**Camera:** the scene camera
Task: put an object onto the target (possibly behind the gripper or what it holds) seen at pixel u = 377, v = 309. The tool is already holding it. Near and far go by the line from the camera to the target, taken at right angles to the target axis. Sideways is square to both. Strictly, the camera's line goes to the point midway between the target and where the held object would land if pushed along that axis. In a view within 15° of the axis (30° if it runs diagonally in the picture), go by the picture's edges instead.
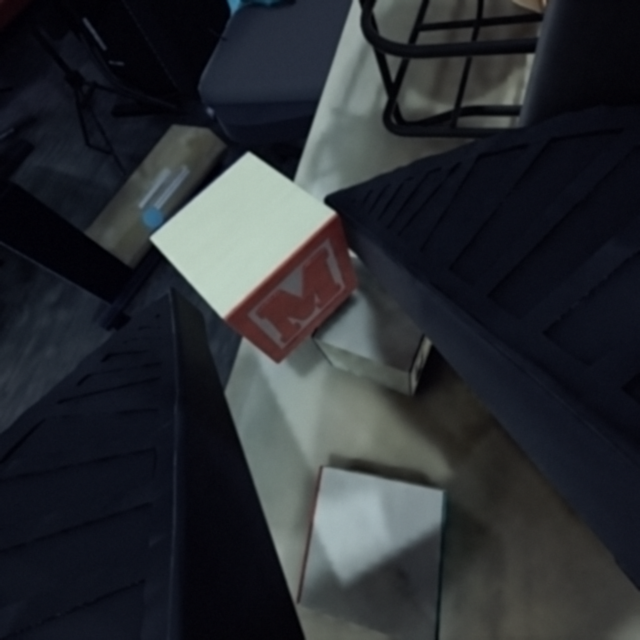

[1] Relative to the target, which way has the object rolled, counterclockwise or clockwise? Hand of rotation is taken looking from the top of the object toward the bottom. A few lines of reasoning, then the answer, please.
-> Across its bottom, its midline runs from (243, 328) to (320, 255)
Matched to the target, that would run from (258, 338) to (305, 248)
So it's rolled about 22° clockwise
Answer: clockwise
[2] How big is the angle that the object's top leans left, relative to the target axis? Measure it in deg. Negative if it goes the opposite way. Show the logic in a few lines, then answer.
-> Bottom at (282, 291)
20 mm back along its center line: (254, 250)
If it were straight, that would be at (253, 250)
The difference has a component of 0.9 px right
At about 4.43 px/mm, that's 0.9 / 4.43 = 0.2 mm
Its top leans asin(0.2 / 20) = 1° that way, so its bottom points left
Answer: -1
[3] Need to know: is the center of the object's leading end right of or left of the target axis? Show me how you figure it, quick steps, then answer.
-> Bottom at (282, 291), target at (377, 309)
Gap along the axis ≈ 11.8 mm
Pushed straight on, it lands at (295, 309)
Its miss has a component of 73.5 px left
Scale that way ≈ 3.4 px/mm
Offset = 73.5 / 3.4 = 21.6 mm
Answer: left
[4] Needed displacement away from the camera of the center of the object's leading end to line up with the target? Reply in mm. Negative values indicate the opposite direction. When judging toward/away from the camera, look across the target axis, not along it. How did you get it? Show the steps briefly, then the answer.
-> Bottom at (282, 291), target at (377, 309)
Gap along the axis ≈ 11.8 mm
Pushed straight on, it lands at (295, 309)
Its miss has a component of 35.0 px farther from the camera
Scale that way ≈ 3.0 px/mm
Offset = 35.0 / 3.0 = 11.7 mm
Answer: -11.7
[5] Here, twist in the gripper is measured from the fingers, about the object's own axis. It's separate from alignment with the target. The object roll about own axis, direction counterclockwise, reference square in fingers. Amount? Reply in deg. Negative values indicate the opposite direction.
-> 14
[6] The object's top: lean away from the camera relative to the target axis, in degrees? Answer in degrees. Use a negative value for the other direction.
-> -1
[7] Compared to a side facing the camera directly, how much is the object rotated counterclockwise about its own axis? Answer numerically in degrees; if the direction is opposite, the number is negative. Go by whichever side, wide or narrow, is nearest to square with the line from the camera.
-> 11
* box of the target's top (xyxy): [309, 254, 446, 374]
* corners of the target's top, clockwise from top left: (348, 254), (446, 279), (411, 374), (309, 337)
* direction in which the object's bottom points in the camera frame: [0.22, 0.39, 0.90]
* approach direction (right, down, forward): [0.24, 0.39, 0.89]
